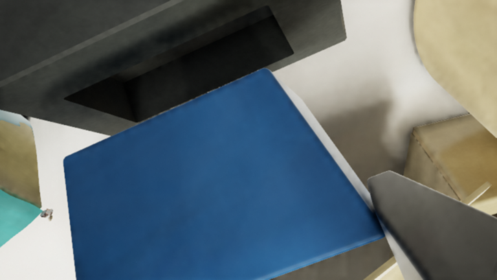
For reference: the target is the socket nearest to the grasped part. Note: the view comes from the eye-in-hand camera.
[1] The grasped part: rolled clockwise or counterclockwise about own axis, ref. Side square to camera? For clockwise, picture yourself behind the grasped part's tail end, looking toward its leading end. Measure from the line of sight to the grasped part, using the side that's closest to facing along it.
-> Counterclockwise

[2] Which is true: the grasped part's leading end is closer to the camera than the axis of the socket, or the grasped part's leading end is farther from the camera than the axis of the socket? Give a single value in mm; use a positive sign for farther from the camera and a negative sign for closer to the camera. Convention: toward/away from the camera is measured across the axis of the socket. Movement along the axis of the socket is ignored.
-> -14.6

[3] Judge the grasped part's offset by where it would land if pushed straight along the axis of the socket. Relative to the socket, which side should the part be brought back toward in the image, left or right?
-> Right

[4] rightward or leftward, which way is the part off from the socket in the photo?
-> leftward

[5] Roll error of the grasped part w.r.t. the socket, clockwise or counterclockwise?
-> Counterclockwise

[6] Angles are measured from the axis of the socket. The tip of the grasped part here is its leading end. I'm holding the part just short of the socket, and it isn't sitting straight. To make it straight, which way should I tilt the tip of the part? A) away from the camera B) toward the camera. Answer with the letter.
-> A

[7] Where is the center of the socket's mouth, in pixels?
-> (191, 73)

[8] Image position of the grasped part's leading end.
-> (195, 123)

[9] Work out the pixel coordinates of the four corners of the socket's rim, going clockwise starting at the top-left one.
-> (61, 98), (267, 4), (294, 53), (137, 122)

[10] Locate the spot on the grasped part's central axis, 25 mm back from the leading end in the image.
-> (244, 255)

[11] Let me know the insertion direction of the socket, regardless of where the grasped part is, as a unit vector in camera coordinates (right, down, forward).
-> [-0.35, -0.92, 0.17]

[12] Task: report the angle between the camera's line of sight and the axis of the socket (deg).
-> 72 degrees

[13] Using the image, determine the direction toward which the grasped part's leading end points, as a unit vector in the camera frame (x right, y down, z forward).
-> [-0.36, -0.92, 0.15]

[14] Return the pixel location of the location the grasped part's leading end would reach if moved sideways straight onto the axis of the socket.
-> (213, 134)

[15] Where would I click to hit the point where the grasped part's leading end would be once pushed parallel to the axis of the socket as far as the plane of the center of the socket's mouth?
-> (170, 54)
